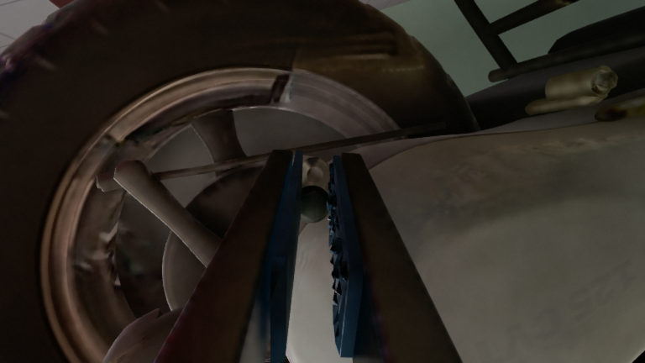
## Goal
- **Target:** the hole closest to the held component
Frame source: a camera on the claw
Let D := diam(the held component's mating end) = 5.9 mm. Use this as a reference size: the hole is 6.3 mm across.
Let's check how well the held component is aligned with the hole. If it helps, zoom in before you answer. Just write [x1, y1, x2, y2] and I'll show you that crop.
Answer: [240, 130, 340, 230]
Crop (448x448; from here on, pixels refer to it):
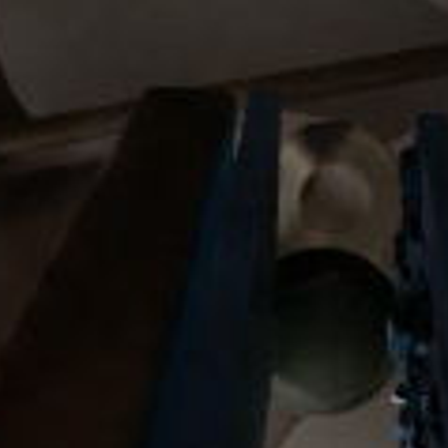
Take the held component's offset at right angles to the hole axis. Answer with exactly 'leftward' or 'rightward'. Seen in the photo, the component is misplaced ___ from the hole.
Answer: leftward
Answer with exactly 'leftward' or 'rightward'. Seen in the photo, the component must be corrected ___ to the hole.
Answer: rightward
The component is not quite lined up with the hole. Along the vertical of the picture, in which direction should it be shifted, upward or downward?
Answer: Upward
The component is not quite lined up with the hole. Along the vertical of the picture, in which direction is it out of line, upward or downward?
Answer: Downward
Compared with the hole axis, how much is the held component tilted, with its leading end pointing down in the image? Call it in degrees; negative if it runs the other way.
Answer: 1
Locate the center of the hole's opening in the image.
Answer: [334, 197]
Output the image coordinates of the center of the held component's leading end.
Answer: [280, 271]
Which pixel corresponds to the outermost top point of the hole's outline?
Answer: [334, 164]
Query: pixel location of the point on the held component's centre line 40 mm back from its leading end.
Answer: [332, 345]
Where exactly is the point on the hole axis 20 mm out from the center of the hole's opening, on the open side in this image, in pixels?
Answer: [387, 218]
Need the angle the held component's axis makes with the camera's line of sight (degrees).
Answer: 9 degrees
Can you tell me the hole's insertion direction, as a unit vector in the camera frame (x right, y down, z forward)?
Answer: [-0.26, -0.11, 0.96]
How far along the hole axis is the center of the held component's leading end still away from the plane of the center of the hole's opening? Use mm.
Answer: Hard to tell from nearly end-on: about 0 to 14 mm. A look from the side would settle it.
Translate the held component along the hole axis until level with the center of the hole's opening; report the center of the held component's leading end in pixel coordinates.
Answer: [268, 262]
